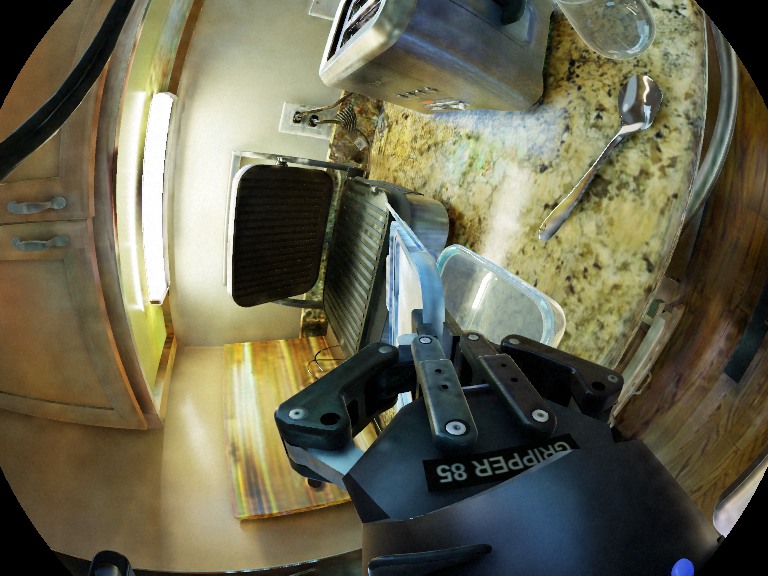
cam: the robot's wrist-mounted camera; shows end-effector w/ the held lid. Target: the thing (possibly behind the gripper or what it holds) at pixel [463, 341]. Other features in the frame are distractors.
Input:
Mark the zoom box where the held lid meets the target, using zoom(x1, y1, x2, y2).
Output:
zoom(250, 120, 690, 560)
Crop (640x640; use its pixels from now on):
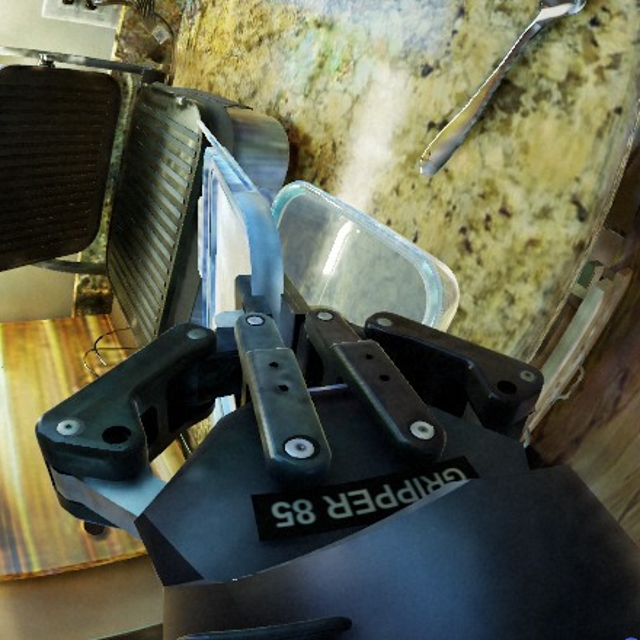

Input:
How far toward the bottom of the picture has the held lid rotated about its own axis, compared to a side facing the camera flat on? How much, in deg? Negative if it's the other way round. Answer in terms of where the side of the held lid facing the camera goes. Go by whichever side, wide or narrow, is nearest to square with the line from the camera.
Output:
33

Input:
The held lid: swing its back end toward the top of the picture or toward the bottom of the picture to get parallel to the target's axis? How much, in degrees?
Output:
Down, 2°

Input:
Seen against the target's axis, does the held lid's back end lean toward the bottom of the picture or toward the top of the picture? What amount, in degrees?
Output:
Up, 2°

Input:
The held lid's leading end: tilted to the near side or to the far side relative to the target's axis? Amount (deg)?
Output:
Near side, 23°

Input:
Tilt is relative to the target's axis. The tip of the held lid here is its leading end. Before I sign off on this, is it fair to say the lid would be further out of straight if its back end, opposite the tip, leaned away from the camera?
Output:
Yes

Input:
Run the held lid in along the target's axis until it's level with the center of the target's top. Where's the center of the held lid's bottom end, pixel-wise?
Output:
[314, 303]

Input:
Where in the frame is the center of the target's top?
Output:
[310, 321]

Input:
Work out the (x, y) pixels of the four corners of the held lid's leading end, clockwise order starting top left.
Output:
[219, 139], [291, 235], [250, 513], [215, 336]

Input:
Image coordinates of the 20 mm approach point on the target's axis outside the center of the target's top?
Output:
[288, 324]

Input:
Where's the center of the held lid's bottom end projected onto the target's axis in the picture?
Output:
[232, 330]

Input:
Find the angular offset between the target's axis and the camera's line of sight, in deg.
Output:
47°

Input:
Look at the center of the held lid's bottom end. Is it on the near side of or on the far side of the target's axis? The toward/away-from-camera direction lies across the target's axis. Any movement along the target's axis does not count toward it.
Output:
Near side

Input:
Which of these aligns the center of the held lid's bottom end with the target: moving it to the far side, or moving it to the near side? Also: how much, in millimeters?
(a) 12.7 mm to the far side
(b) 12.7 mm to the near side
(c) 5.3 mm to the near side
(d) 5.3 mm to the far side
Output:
d

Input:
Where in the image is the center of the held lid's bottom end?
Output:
[236, 309]

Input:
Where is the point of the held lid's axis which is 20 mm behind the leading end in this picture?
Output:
[202, 311]
